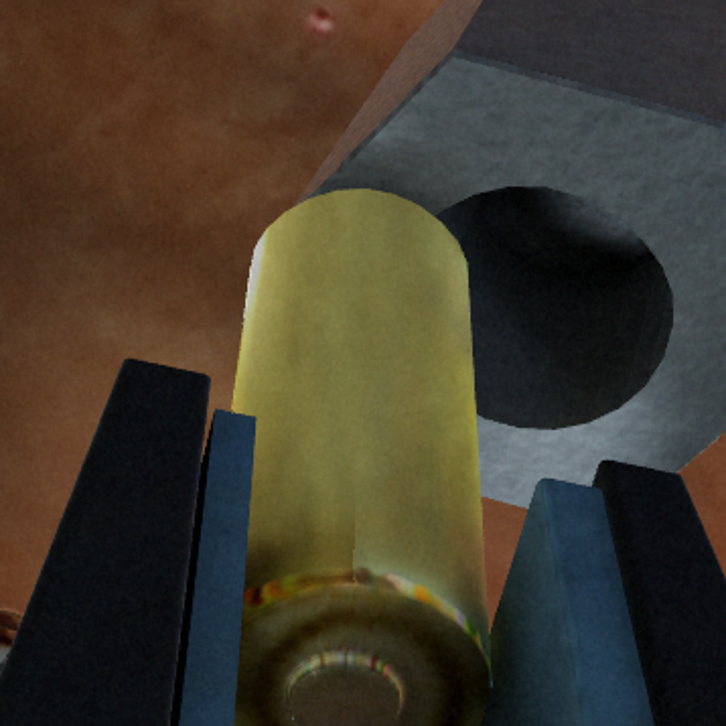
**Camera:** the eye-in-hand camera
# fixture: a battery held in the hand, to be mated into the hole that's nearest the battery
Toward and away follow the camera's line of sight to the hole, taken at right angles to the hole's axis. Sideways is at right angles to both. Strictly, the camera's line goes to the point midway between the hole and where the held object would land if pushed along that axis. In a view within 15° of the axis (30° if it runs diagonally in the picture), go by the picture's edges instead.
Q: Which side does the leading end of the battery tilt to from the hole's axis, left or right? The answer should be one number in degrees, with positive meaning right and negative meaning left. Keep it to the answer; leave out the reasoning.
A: -12

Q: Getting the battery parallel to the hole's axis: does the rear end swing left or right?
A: Left
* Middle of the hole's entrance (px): (533, 304)
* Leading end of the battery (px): (359, 273)
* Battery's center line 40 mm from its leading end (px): (346, 636)
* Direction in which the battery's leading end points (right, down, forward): [-0.03, -0.49, 0.87]
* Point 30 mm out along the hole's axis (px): (449, 522)
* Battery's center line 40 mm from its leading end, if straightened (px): (179, 587)
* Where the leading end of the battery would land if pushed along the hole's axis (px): (374, 247)
